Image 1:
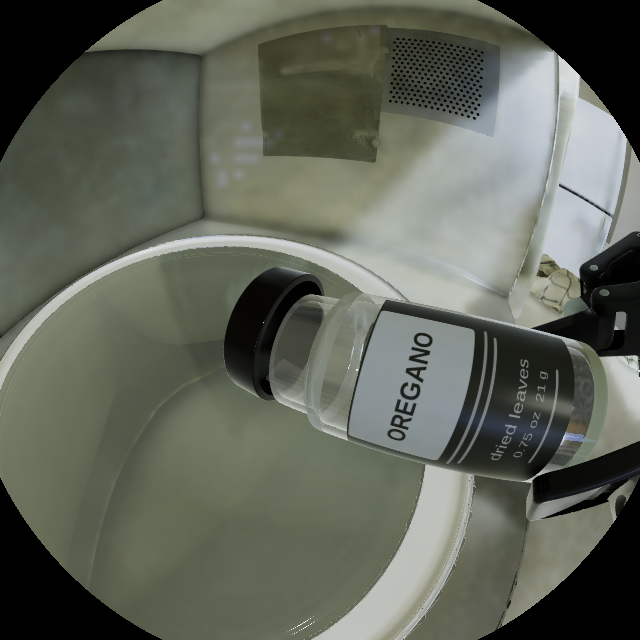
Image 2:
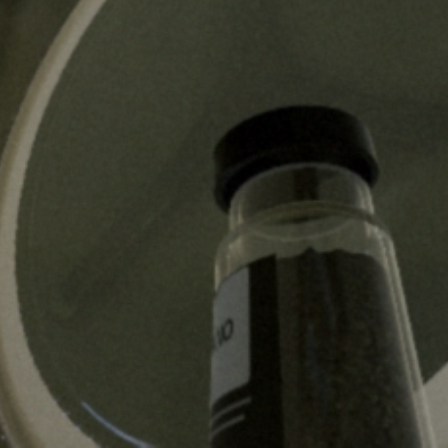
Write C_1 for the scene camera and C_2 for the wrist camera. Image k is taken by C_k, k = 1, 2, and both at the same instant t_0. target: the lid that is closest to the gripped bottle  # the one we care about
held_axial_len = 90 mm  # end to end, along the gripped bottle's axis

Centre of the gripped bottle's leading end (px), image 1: (303,350)
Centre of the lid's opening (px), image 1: (295,340)
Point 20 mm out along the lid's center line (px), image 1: (351,361)
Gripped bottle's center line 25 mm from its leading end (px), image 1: (377,371)
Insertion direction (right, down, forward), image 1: [-0.89, -0.30, 0.34]
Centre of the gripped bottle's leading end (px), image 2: (301,205)
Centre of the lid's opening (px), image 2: (299,188)
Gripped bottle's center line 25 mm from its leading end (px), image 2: (309,295)
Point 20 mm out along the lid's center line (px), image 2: (310,259)
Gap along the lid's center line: 3.9 mm
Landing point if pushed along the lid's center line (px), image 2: (299,192)
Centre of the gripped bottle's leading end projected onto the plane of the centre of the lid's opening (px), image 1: (293,346)
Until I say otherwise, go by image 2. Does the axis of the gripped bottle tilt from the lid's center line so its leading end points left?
No
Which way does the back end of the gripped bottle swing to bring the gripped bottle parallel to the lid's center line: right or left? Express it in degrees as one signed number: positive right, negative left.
3
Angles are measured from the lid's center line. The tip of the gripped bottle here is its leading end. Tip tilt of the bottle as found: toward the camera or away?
As found, the tip is tilted 6° away from the camera.
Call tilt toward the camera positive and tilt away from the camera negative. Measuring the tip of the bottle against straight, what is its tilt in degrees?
-6°
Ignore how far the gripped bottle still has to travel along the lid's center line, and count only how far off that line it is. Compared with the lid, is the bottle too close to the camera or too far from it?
Too far
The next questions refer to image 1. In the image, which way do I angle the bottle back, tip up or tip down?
Tip up
